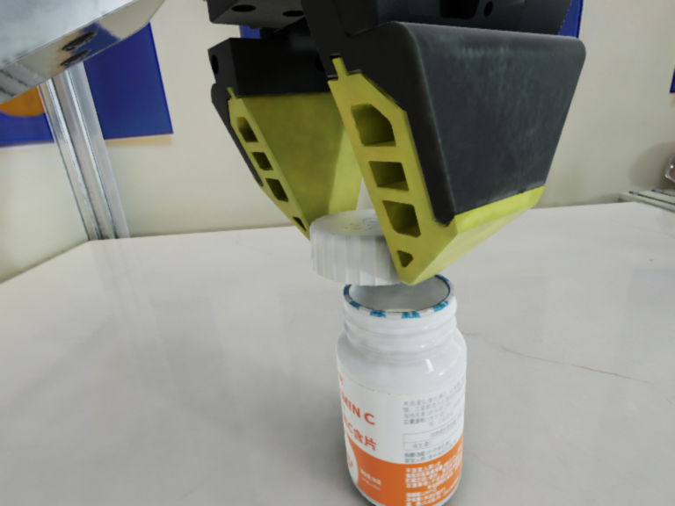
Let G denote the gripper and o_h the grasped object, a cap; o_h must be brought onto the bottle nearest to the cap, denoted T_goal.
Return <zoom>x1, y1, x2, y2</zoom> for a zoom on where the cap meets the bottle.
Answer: <zoom>280, 180, 530, 430</zoom>
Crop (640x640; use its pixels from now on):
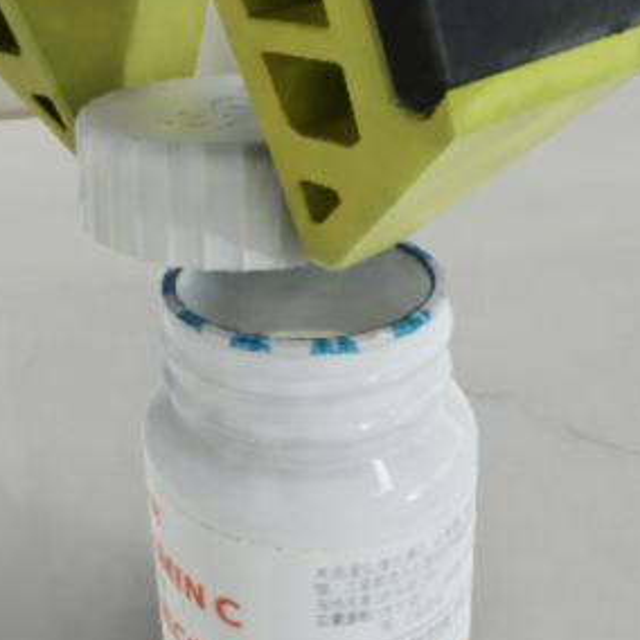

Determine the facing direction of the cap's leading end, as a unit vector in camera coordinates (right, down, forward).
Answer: [0.04, 0.95, 0.30]

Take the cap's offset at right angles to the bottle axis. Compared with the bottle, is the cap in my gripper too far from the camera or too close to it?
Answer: It's too far from the camera.

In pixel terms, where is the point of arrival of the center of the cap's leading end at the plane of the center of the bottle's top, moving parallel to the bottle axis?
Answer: (235, 240)

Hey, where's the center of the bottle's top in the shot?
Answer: (300, 274)

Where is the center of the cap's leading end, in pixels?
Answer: (234, 212)

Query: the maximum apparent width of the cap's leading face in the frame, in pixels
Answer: 311 px

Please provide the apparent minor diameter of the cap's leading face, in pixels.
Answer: 104 px

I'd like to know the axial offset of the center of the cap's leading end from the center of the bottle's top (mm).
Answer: 4 mm

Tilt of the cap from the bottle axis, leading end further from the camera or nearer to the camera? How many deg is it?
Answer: nearer, 3°
